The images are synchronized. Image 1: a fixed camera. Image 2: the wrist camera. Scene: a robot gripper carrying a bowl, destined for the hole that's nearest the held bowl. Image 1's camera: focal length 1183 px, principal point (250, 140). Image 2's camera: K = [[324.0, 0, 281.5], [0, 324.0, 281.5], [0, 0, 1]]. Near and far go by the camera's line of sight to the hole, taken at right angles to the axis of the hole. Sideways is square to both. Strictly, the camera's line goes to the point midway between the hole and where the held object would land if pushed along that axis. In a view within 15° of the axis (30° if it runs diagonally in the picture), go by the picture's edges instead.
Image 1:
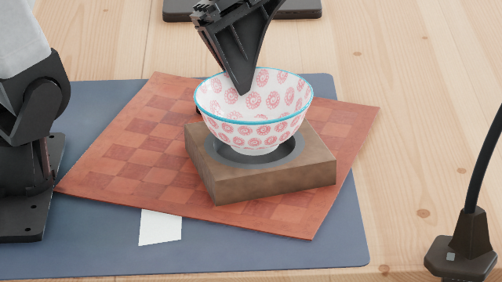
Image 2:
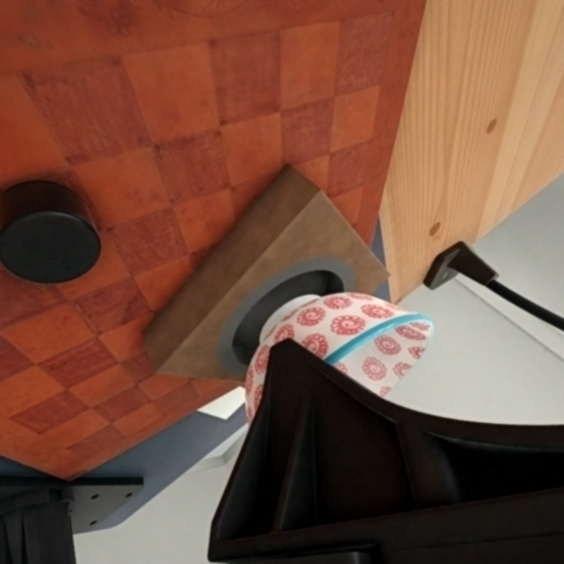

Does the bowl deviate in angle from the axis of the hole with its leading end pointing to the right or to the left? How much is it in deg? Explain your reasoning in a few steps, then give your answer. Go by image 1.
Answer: Leading end at (254, 143)
50 mm back along its center line: (253, 100)
If it were straight, that would be at (253, 100)
The difference has a component of 0.4 px to the left
At about 1.0 px/mm, that's 0.4 / 1.0 = 0.4 mm
Its rear end leans asin(0.4 / 50) = 0° that way
Answer: 0 degrees
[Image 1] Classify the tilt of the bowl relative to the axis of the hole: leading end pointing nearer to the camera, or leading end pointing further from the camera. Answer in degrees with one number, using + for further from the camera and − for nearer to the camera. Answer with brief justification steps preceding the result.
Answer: Leading end at (254, 143)
50 mm back along its center line: (253, 100)
If it were straight, that would be at (253, 100)
The difference has a component of 0.0 px nearer to the camera
At about 0.47 px/mm, that's 0.0 / 0.47 = 0.0 mm
Its rear end leans asin(0.0 / 50) = 0° that way
Answer: 0
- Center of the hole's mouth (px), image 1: (254, 143)
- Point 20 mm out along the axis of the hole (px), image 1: (254, 126)
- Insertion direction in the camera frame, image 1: [0.02, 0.87, 0.50]
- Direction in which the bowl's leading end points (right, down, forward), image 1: [0.03, 0.87, 0.50]
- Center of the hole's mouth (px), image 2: (291, 322)
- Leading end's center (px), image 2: (292, 323)
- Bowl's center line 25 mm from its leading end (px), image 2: (314, 352)
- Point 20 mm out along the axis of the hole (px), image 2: (309, 344)
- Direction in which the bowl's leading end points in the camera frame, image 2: [-0.51, -0.63, 0.59]
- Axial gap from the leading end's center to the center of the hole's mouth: 0.3 mm
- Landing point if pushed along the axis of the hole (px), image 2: (292, 322)
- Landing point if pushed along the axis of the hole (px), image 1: (254, 143)
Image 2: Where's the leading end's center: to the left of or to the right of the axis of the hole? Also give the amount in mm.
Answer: Right, 0.2 mm
